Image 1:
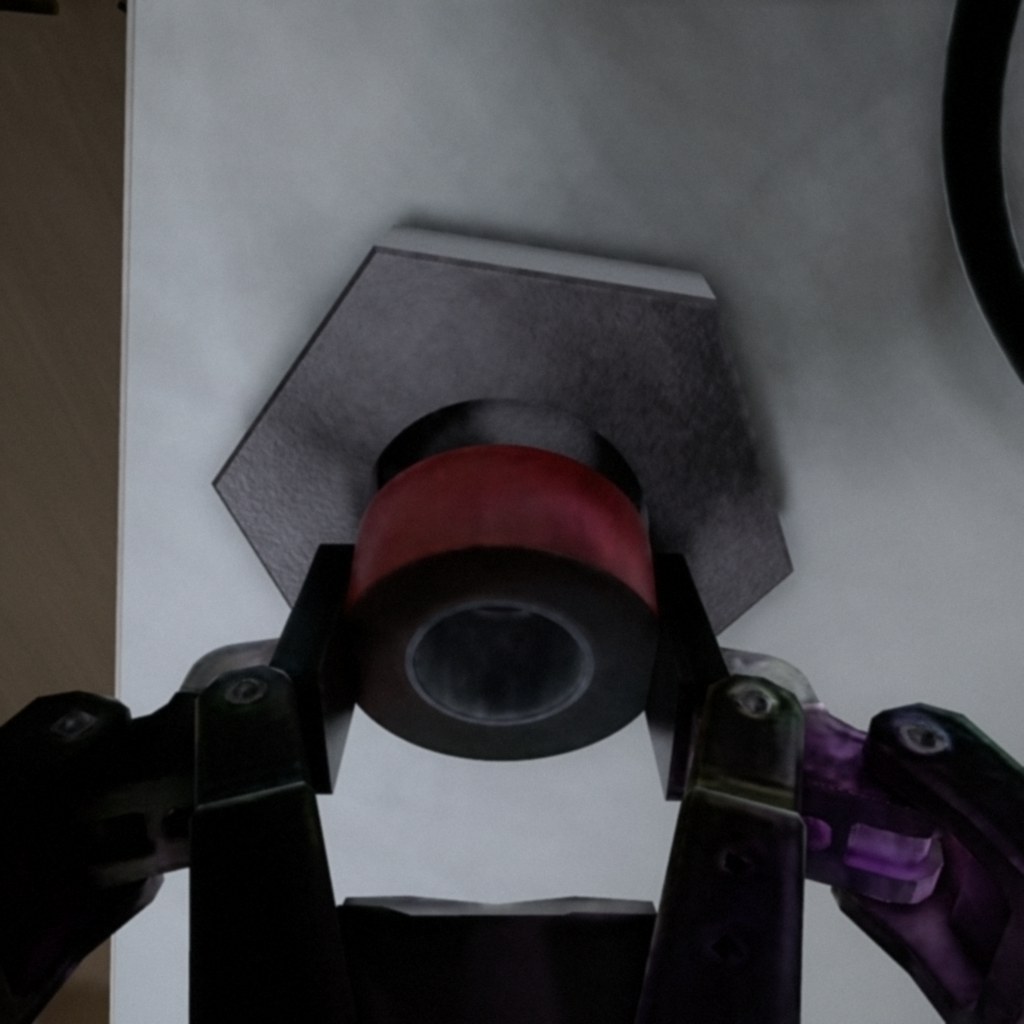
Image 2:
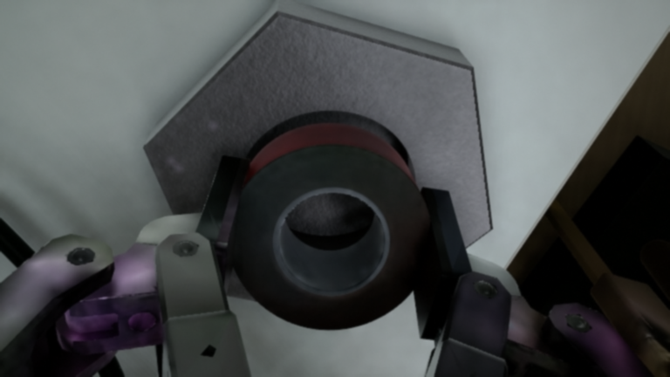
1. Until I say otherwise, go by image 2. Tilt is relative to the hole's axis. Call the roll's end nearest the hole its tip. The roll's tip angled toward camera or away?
away
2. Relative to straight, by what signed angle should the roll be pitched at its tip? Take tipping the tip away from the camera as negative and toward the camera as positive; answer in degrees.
+11°
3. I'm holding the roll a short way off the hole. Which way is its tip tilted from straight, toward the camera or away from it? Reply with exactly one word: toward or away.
away
